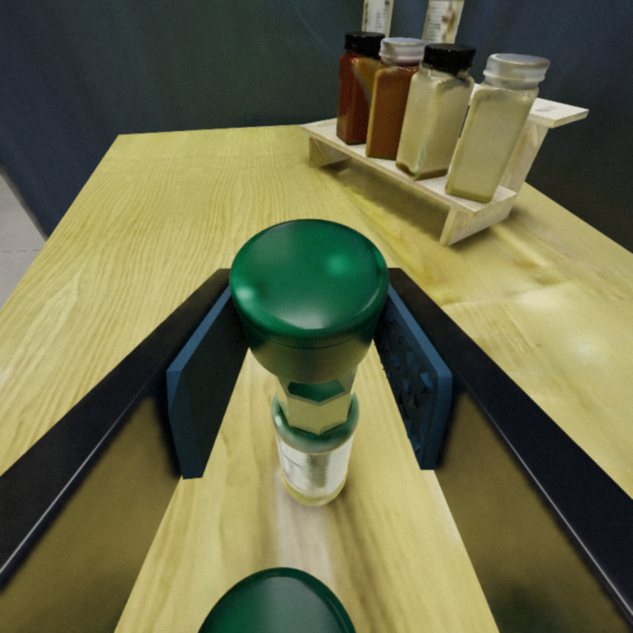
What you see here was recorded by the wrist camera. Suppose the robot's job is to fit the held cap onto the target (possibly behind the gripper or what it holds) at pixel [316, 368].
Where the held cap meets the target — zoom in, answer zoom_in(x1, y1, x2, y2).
zoom_in(70, 180, 430, 540)
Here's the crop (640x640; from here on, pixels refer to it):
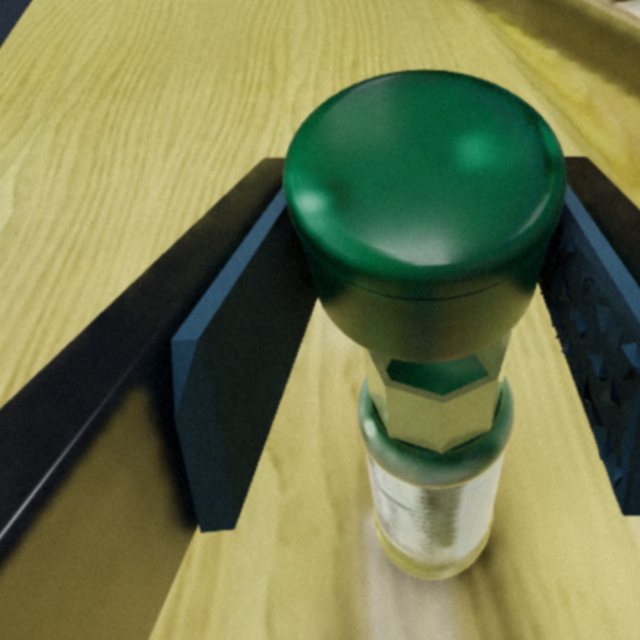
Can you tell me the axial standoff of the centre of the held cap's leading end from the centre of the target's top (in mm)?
27.1
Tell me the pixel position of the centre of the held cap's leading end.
(426, 260)
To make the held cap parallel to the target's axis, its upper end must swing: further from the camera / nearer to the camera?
Further
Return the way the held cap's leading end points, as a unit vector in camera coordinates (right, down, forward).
[-0.01, 0.58, 0.81]
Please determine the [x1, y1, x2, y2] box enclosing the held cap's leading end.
[313, 177, 537, 364]
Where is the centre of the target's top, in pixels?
(438, 335)
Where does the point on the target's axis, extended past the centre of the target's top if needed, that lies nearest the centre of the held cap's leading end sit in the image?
(440, 235)
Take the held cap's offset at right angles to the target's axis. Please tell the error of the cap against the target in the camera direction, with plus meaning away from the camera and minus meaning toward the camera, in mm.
-5.4 mm
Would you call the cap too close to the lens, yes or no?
Yes
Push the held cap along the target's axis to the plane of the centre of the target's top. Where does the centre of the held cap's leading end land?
(426, 358)
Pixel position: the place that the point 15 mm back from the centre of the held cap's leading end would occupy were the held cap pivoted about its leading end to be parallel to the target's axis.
(425, 185)
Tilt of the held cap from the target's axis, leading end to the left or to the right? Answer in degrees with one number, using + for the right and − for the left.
0
